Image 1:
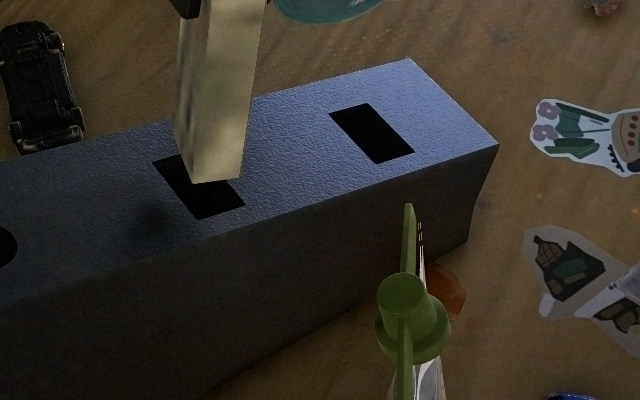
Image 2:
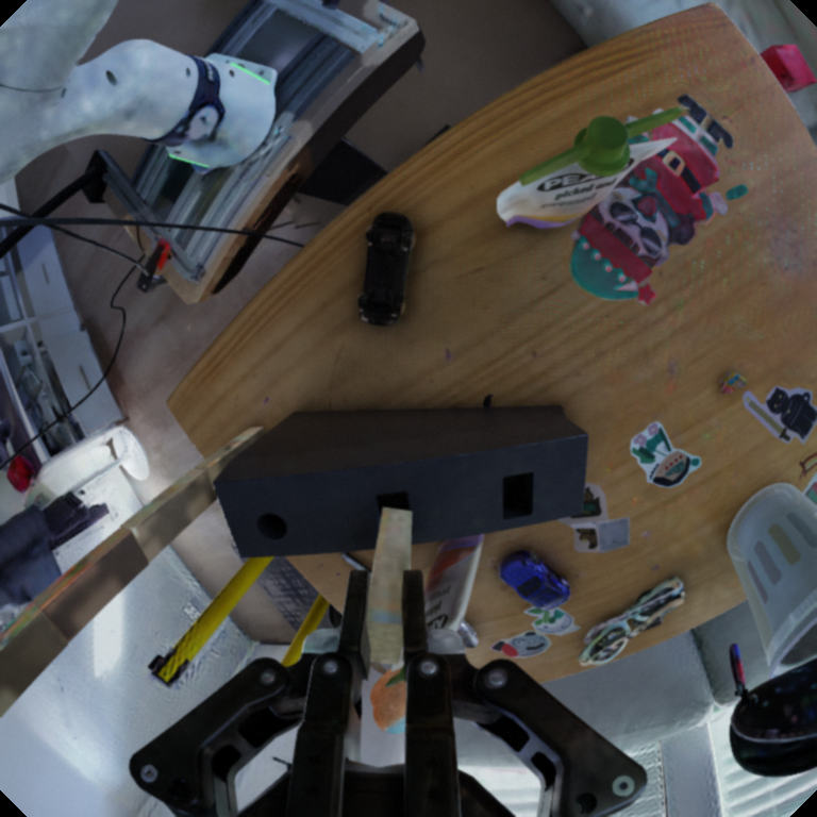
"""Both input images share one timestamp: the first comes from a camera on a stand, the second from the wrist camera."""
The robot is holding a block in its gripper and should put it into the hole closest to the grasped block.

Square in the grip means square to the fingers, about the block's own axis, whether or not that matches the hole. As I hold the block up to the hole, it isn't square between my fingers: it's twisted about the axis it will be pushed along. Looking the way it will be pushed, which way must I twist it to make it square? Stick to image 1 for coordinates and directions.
Counterclockwise
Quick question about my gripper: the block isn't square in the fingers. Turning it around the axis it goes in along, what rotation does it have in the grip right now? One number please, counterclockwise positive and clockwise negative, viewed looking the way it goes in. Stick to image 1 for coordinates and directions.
-10°
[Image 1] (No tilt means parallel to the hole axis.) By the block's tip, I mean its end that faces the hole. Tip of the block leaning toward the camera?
No
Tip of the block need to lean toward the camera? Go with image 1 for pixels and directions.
Yes
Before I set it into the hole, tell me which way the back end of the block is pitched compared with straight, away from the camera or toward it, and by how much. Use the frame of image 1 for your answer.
Toward the camera by 3°
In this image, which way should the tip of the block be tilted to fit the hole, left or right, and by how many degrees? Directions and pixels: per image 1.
Left, 4 degrees
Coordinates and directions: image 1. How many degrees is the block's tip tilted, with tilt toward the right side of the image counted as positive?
4°
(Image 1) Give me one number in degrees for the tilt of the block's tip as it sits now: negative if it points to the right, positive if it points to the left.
-4°
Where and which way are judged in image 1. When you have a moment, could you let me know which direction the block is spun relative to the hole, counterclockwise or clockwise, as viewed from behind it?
Clockwise
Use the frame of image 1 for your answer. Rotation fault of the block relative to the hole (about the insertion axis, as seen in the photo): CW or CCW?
CW
